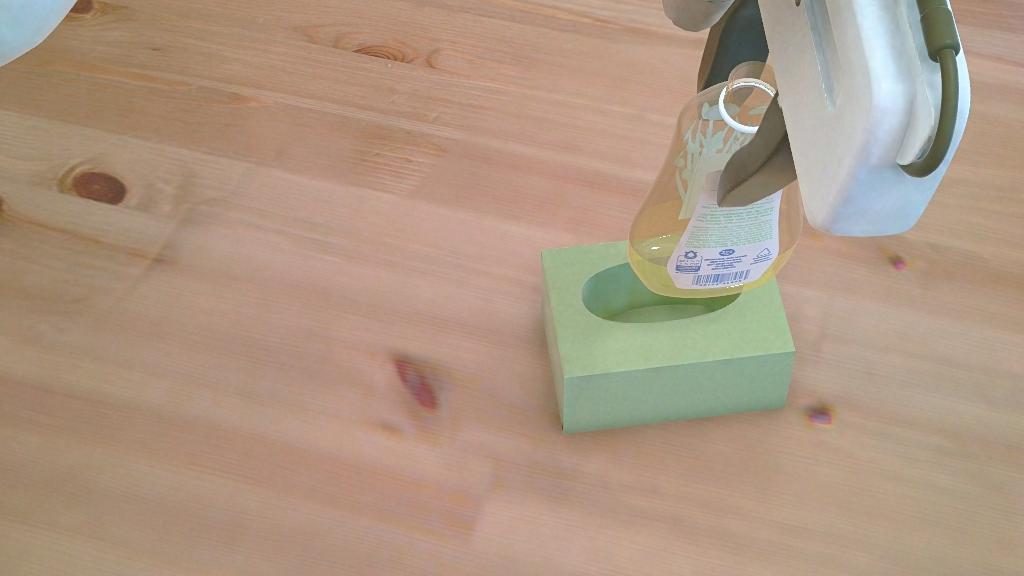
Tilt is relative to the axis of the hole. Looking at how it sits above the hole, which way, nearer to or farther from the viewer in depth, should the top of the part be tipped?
Away from the viewer

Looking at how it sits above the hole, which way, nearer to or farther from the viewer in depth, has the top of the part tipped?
Toward the viewer

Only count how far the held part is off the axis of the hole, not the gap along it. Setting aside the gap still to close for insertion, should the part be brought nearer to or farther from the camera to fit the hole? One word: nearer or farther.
farther

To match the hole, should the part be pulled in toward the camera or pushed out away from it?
Pushed out

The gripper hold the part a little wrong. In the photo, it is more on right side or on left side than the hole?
Right side

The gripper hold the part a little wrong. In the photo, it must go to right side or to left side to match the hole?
Left side

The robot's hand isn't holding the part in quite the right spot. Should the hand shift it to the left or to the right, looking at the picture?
It should shift it to the left.

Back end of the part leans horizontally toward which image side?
Right

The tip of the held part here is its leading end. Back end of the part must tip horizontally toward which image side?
Left

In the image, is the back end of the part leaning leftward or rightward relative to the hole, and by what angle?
Rightward, 4°
